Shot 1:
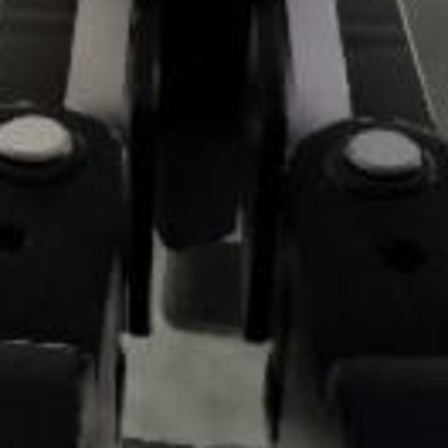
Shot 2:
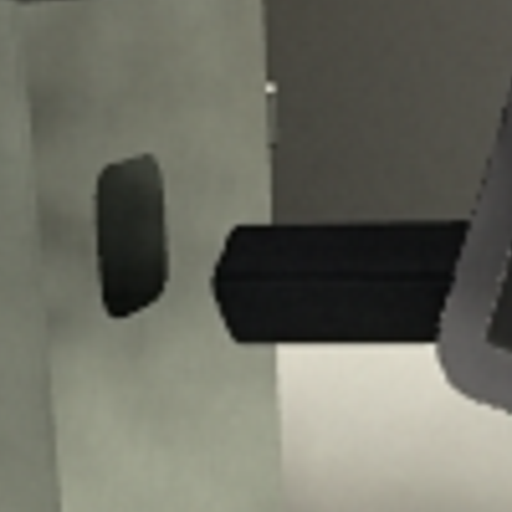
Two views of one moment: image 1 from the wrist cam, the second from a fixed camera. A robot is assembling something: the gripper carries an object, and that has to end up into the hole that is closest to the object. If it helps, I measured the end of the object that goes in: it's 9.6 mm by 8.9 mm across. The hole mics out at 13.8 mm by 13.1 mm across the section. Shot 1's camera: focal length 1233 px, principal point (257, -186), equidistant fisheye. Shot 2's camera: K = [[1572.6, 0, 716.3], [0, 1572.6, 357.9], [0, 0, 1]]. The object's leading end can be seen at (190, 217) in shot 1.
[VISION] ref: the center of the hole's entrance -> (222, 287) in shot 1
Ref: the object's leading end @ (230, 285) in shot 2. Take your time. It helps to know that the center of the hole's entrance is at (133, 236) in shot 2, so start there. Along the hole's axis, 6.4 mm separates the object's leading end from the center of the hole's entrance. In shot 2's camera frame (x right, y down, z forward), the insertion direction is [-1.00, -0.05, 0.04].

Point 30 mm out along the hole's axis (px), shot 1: (244, 132)
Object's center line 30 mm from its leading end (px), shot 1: (199, 60)
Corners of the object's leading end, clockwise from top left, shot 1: (139, 199), (212, 176), (242, 235), (167, 260)
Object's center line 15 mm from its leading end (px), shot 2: (399, 281)
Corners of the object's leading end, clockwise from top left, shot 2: (230, 215), (254, 288), (231, 356), (204, 283)
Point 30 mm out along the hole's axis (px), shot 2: (486, 251)
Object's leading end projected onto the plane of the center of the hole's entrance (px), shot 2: (158, 282)
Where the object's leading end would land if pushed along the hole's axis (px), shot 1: (187, 246)
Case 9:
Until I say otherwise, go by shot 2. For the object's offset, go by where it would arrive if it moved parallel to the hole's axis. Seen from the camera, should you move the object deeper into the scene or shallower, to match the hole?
Shallower
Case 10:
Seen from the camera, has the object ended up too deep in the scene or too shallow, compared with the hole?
Too deep
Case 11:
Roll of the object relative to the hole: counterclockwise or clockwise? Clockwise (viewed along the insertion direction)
Counterclockwise
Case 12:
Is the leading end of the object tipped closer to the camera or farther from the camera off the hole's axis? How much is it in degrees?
0°
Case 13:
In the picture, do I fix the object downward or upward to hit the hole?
Fix it upward in the picture.
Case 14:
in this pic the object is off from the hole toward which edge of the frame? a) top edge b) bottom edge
b
